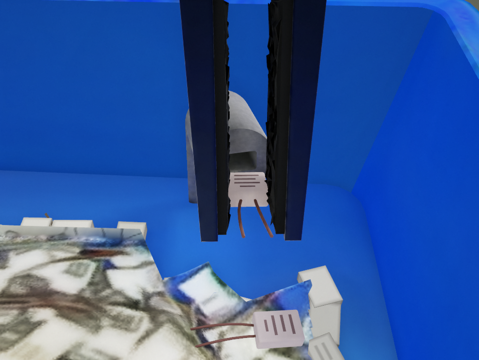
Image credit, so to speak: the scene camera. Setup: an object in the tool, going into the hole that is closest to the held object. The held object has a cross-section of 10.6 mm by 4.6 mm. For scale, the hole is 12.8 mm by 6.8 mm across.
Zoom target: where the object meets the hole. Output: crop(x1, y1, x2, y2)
crop(160, 100, 350, 290)
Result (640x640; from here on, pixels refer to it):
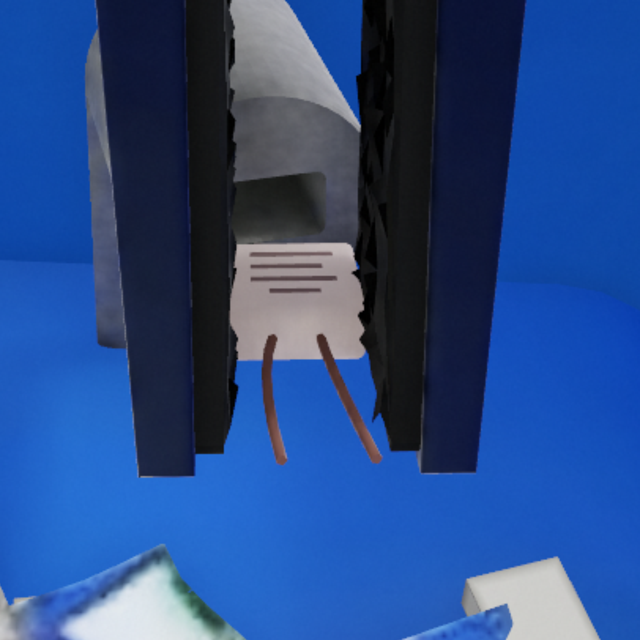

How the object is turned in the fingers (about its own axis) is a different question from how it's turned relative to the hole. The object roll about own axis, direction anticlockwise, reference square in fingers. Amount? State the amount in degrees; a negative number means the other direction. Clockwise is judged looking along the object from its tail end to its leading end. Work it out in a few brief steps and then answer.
Across its leading end, its midline runs from (226, 267) to (352, 266)
Square in the fingers, that would run from (226, 267) to (352, 266)
So it's rolled about 0°
Answer: 0

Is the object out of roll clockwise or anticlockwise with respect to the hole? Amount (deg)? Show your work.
Across its leading end, its midline runs from (226, 267) to (352, 266)
Matched to the hole, that would run from (227, 269) to (352, 264)
So it's rolled about 2° clockwise
Answer: clockwise, 2 degrees

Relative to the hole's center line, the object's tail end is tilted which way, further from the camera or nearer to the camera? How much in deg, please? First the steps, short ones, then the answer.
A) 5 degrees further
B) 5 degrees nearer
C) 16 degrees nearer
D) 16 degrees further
If it were straight, the object would be seen about 37° from end-on
It's seen about 21° from end-on
Its tail end leans 37 - 21 = 16° nearer to the camera, so its leading end points further from the camera
Answer: C

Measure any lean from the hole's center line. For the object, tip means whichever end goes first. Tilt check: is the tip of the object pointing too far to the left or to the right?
right

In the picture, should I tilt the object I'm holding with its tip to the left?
Yes

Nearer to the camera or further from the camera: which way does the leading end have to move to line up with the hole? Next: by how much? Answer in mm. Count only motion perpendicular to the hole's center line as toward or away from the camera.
further, 1.6 mm

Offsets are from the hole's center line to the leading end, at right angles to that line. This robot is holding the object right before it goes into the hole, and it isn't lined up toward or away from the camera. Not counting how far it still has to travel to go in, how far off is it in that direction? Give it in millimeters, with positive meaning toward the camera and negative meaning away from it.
+1.6 mm
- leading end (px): (289, 266)
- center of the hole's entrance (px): (258, 211)
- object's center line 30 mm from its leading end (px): (306, 425)
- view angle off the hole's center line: 34 degrees
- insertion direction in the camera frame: [-0.23, -0.55, 0.80]
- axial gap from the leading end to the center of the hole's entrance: 11.9 mm
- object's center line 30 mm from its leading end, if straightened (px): (394, 503)
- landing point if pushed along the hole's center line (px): (257, 195)
